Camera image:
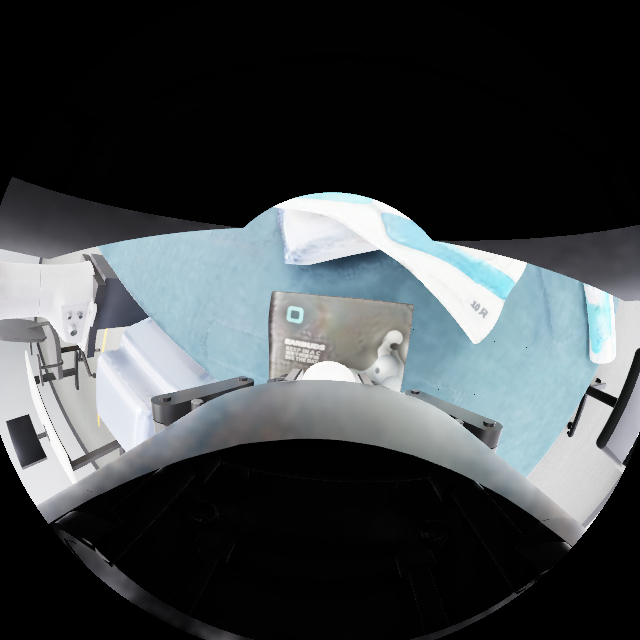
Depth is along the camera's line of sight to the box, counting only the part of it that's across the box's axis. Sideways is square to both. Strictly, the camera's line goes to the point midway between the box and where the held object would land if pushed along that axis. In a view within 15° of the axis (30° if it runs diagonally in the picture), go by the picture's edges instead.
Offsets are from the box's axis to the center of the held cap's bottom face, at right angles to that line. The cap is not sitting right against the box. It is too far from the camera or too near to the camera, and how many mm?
Too far from the camera, by 12.8 mm.
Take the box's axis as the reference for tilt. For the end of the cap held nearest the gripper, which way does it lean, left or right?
right
